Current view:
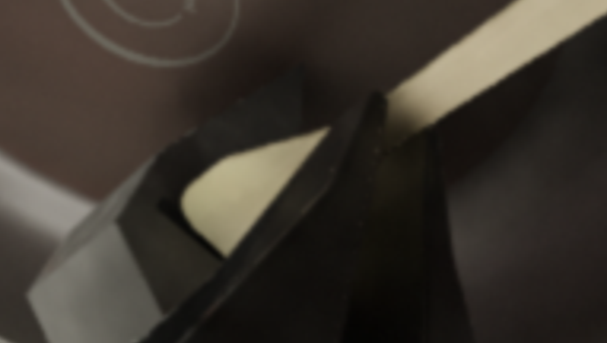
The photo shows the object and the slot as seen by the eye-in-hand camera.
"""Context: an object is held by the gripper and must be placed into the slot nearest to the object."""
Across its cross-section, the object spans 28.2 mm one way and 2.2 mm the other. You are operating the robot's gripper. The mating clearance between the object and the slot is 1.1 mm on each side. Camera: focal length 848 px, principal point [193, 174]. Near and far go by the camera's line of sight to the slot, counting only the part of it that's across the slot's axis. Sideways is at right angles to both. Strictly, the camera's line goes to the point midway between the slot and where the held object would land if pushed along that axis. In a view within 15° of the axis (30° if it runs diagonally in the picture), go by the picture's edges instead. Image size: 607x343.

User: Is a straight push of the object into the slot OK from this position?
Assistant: No. Turn the object 4° counterclockwise, as seen from its tail end. Then push it straight in.

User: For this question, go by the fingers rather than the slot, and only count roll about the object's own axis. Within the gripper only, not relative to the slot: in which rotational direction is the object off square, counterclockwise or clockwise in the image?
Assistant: Clockwise

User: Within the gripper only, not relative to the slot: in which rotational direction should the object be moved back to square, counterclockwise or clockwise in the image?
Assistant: Counterclockwise

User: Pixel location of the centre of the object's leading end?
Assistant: [213, 242]

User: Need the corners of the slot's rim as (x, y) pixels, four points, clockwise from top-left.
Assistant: [162, 195], [259, 273], [253, 287], [155, 208]

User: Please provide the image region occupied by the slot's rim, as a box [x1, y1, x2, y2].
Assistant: [155, 195, 259, 287]

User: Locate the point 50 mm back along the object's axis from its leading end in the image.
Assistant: [353, 146]

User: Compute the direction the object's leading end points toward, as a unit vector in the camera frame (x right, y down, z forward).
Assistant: [-0.52, 0.43, 0.74]

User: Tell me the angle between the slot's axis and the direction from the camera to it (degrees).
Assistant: 40°

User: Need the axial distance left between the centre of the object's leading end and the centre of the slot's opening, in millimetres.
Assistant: 1 mm

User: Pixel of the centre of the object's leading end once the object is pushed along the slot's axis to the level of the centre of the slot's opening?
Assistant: [211, 243]

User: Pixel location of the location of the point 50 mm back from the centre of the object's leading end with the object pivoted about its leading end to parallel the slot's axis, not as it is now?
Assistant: [354, 148]
